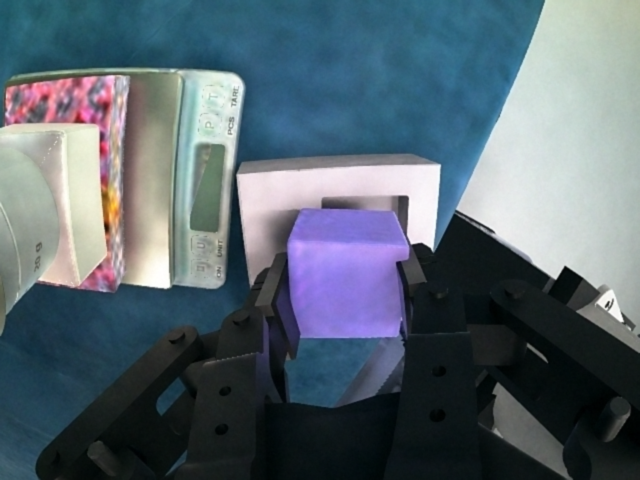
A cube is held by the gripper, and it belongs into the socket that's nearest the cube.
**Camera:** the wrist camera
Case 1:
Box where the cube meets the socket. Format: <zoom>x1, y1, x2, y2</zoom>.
<zoom>210, 110, 460, 360</zoom>
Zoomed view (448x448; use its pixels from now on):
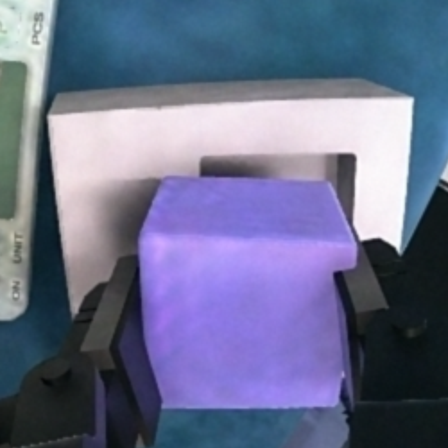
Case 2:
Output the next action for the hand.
Tilt the cube's back end 13° to the right, pivoting on its leading end. Move the cube 9 mm to the right and 3 mm toward the top of the picture. Then slide it straight in.
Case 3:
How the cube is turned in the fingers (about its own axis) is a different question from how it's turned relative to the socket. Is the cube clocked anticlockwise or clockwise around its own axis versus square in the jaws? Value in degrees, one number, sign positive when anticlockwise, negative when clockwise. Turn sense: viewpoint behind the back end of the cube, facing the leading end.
-10
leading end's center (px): (246, 249)
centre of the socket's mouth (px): (279, 226)
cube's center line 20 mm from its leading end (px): (247, 291)
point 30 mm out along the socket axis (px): (322, 283)
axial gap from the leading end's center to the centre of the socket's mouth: 6 mm
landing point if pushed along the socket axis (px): (240, 239)
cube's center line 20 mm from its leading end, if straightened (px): (269, 289)
